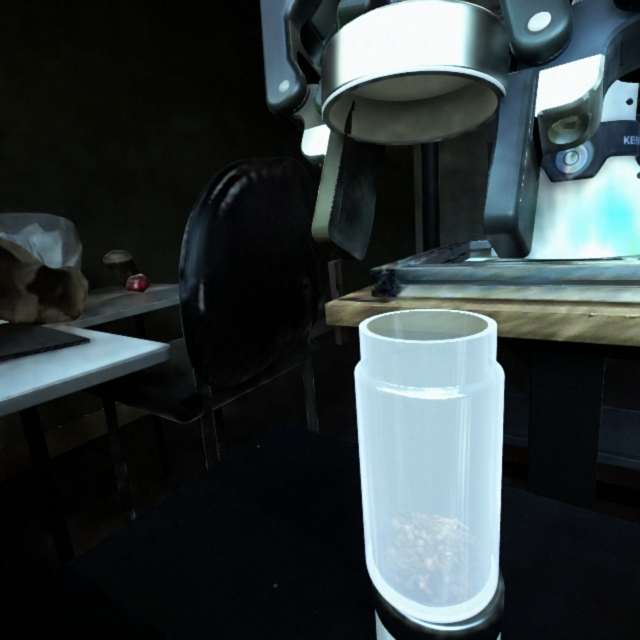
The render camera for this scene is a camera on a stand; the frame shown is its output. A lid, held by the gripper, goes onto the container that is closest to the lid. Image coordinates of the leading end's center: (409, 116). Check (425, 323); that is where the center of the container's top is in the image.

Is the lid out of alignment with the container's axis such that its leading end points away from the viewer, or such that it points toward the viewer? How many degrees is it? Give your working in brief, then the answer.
Leading end at (409, 116)
10 mm back along its center line: (410, 73)
If it were straight, that would be at (408, 71)
The difference has a component of 2.1 px away from the viewer
At about 1.4 px/mm, that's 2.1 / 1.4 = 1.5 mm
Its back end leans asin(1.5 / 10) = 9° that way, so its leading end points toward the viewer
So: 9 degrees toward
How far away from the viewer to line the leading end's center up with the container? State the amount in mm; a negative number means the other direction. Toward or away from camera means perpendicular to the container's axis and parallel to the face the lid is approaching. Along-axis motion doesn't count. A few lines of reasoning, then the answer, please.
Leading end at (409, 116), container at (425, 323)
Gap along the axis ≈ 54.5 mm
Pushed straight on, it lands at (415, 328)
Its miss has a component of 5.0 px toward the viewer
Scale that way ≈ 0.88 px/mm
Offset = 5.0 / 0.88 = 5.7 mm
So: 5.7
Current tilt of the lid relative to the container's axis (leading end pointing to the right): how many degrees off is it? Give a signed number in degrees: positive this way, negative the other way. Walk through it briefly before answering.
Leading end at (409, 116)
10 mm back along its center line: (410, 73)
If it were straight, that would be at (408, 71)
The difference has a component of 2.1 px to the right
At about 4.25 px/mm, that's 2.1 / 4.25 = 0.5 mm
Its back end leans asin(0.5 / 10) = 3° that way, so its leading end points to the left
So: -3
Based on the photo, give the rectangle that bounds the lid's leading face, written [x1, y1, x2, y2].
[321, 69, 507, 145]
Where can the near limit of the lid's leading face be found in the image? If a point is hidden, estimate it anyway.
(407, 71)
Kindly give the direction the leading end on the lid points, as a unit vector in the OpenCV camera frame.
[0.00, 1.00, 0.09]
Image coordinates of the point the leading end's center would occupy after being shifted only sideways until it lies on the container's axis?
(421, 119)
